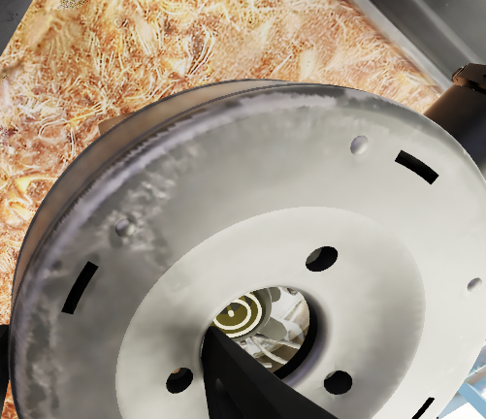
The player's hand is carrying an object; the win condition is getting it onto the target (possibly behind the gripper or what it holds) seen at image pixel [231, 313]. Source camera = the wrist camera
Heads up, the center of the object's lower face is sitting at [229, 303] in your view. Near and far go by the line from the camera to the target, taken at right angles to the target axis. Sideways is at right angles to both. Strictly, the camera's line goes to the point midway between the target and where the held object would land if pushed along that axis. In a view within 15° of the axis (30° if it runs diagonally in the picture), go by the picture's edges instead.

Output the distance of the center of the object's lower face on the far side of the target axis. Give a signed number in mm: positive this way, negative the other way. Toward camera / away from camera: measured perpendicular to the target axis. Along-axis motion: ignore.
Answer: -21.5
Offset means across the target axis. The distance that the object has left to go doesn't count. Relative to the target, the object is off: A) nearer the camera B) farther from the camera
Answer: A
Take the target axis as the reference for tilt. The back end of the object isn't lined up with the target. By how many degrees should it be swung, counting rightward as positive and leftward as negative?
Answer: -11.0°
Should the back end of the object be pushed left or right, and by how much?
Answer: Left, 11.0°
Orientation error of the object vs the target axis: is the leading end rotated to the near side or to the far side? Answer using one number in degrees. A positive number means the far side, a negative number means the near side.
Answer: 1.6
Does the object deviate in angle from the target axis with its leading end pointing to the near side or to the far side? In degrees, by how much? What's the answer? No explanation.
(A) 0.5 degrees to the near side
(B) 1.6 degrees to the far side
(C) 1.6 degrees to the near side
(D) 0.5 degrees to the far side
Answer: B
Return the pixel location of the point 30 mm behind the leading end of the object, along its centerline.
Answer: [277, 362]
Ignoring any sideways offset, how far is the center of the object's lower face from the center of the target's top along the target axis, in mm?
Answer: 17.3 mm
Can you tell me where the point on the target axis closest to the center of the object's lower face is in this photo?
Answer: [244, 344]
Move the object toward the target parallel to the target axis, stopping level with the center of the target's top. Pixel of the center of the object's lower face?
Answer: [217, 275]
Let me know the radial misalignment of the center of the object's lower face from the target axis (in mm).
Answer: 21.5 mm
